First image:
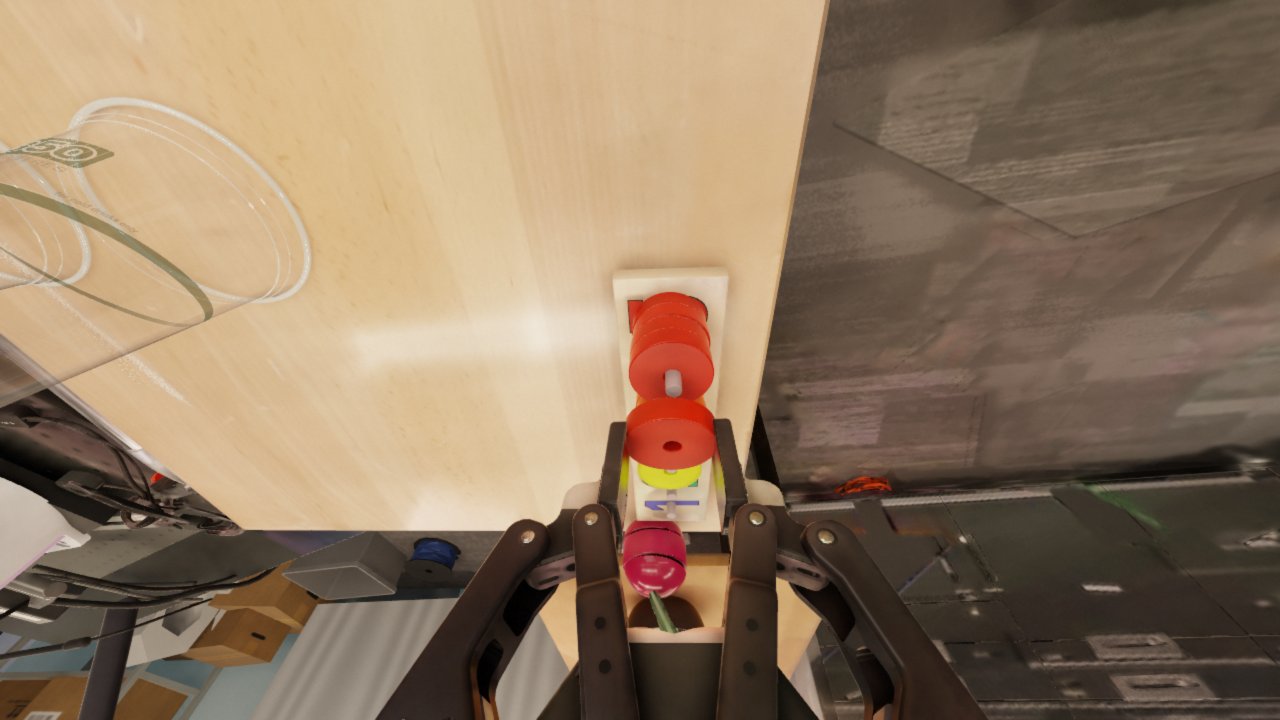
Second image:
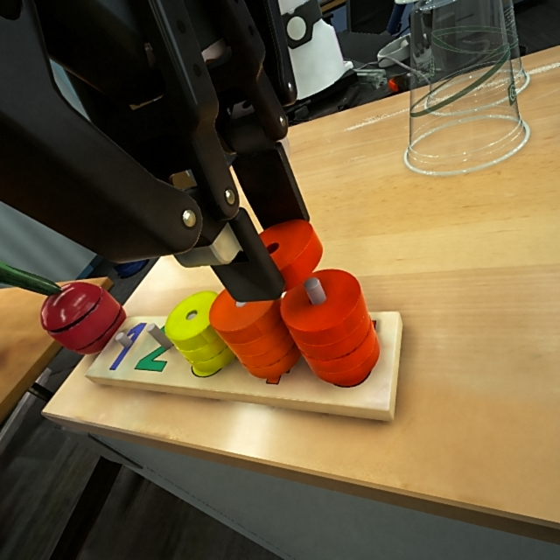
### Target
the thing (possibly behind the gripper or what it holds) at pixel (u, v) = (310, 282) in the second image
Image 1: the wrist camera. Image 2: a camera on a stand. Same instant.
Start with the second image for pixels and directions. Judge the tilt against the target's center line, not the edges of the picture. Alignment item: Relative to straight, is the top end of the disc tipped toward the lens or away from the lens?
The top end is tipped 5° away from the lens.
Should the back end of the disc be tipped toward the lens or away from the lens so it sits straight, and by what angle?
Toward the lens, 5°
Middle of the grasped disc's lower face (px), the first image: (670, 425)
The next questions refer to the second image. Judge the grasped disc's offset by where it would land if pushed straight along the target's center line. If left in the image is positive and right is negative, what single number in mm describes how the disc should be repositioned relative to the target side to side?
-7.3 mm
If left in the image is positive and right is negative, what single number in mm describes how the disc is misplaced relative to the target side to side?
+7.3 mm
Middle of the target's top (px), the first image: (674, 392)
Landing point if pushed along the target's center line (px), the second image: (291, 280)
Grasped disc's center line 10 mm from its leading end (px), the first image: (670, 446)
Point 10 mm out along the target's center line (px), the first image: (674, 409)
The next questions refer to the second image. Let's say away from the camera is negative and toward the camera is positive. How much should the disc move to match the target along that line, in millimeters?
+6.9 mm
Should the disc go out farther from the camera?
No
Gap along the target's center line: 9.2 mm
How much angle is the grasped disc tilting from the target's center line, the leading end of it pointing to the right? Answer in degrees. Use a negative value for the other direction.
6
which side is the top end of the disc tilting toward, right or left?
left
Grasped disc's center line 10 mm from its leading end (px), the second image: (271, 248)
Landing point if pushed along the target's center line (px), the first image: (669, 409)
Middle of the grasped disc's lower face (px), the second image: (283, 265)
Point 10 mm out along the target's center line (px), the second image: (302, 265)
